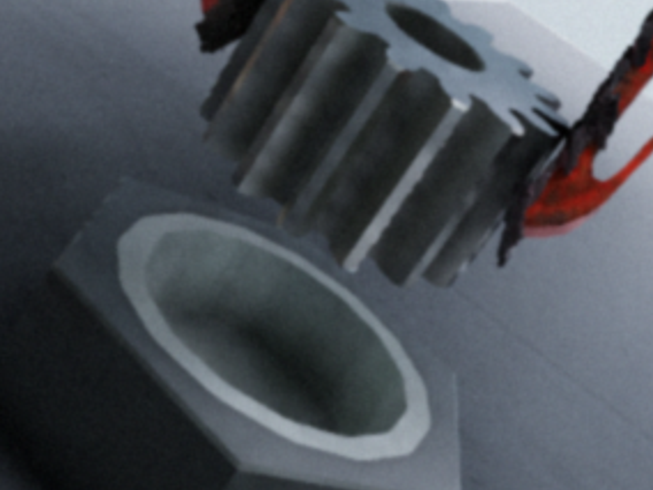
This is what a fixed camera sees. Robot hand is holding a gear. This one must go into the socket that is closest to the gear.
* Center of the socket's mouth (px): (278, 325)
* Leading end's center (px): (334, 185)
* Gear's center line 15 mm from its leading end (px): (392, 98)
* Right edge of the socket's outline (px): (406, 411)
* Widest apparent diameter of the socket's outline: 306 px
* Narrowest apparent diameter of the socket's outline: 136 px
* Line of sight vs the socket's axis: 64 degrees
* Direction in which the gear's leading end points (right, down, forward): [-0.51, 0.79, 0.34]
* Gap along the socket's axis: 0.0225 m
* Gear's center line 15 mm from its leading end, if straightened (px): (393, 96)
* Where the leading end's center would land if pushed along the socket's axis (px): (252, 310)
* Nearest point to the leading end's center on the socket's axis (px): (362, 201)

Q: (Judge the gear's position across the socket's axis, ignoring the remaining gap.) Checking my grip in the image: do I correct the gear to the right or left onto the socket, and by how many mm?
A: Right, 4.4 mm

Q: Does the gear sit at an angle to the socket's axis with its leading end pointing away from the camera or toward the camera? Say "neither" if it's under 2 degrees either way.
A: Away

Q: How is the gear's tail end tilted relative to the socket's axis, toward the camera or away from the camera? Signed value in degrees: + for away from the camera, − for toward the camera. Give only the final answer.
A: -4
